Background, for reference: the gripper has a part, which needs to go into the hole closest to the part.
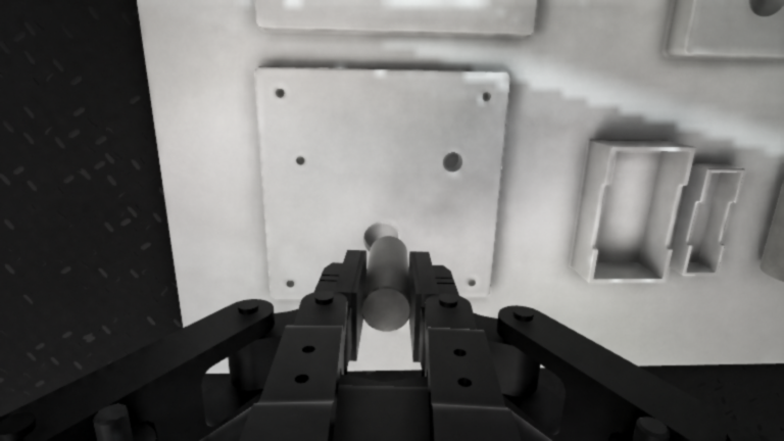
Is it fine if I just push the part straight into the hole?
No. Tilt the part's back end 3° right, pivoting on its leading end. Move the part 2 mm left and 3 mm to the far side. Then guide it straight in.

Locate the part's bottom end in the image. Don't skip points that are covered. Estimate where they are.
(388, 253)

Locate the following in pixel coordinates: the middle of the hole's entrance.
(381, 239)

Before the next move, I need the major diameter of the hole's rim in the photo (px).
36 px

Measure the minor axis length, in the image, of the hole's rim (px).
33 px

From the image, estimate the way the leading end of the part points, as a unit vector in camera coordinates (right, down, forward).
[0.01, -0.29, 0.96]

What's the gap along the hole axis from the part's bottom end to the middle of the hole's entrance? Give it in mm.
25 mm

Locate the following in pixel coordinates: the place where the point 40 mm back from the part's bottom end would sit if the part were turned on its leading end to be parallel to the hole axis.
(394, 297)

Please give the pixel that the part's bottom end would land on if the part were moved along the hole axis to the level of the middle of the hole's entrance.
(386, 233)
